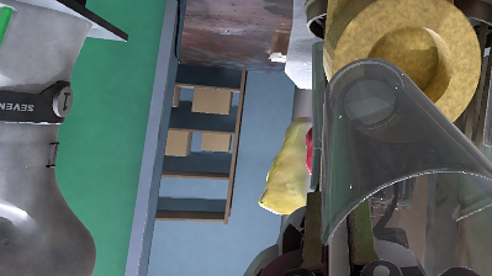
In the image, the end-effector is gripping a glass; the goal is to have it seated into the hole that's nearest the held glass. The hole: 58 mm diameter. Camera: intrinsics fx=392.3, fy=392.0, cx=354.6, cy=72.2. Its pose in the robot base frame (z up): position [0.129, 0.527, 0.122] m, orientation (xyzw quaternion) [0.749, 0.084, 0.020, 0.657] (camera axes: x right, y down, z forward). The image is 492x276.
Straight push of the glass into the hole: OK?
Not yet. Tilt the glass's tail end 2.6° right and 7.4° toward the top of the picture, pivoting on its leading end. Move the glass 27.8 mm right and 13.7 mm toward the top of the picture. Then guide it straight in.
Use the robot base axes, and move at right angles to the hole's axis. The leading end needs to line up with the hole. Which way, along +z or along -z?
-z
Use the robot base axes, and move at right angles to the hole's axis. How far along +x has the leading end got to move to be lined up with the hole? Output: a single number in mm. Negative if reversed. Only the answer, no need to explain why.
25.6
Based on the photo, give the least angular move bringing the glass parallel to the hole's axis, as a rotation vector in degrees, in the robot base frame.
[-8, 1, -1]
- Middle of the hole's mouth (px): x=409, y=71
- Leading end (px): x=367, y=97
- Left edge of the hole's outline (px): x=363, y=73
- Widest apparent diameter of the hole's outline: 93 px
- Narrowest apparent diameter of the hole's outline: 84 px
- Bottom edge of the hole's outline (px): x=407, y=114
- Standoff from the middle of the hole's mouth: 5.6 mm
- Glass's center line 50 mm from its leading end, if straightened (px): x=389, y=130
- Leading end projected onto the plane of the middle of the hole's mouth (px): x=365, y=94
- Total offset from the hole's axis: 30.9 mm
